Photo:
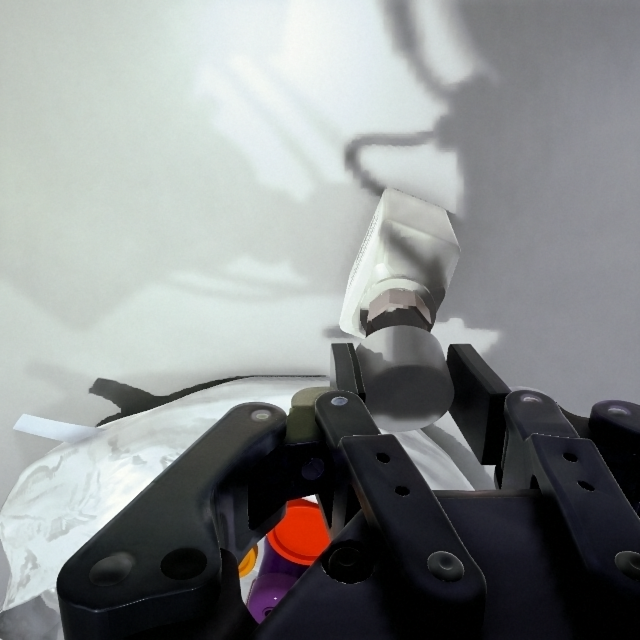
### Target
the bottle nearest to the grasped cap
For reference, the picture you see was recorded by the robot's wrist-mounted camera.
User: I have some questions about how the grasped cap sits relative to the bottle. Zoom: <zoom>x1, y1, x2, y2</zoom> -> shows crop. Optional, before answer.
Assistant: <zoom>290, 250, 470, 430</zoom>
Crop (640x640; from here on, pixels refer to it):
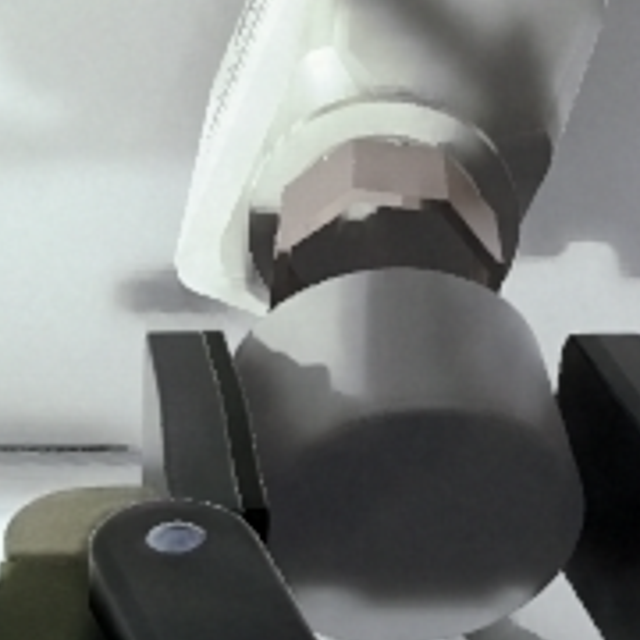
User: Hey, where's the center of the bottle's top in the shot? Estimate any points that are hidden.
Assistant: [383, 298]
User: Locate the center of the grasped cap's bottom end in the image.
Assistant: [381, 395]
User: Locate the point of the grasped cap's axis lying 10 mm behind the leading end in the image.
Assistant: [398, 471]
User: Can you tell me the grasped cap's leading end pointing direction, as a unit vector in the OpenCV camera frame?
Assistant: [-0.03, -0.61, 0.79]
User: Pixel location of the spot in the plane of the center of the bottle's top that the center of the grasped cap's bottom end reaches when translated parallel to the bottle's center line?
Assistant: [379, 295]
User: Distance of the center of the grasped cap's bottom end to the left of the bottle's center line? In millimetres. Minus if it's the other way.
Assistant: 0
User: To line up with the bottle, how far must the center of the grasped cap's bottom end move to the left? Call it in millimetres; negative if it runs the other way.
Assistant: 0
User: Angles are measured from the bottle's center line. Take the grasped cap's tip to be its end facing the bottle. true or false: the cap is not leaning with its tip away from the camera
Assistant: true
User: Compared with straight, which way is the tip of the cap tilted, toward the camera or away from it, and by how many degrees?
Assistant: Toward the camera, 12.7°
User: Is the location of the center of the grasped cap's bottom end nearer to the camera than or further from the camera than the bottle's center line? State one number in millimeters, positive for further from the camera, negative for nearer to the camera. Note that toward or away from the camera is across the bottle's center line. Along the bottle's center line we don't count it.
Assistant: 0
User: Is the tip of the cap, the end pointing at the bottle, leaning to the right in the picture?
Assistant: No
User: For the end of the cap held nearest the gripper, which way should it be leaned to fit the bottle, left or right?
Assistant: left
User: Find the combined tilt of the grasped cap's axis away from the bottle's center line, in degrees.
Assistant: 14.9°
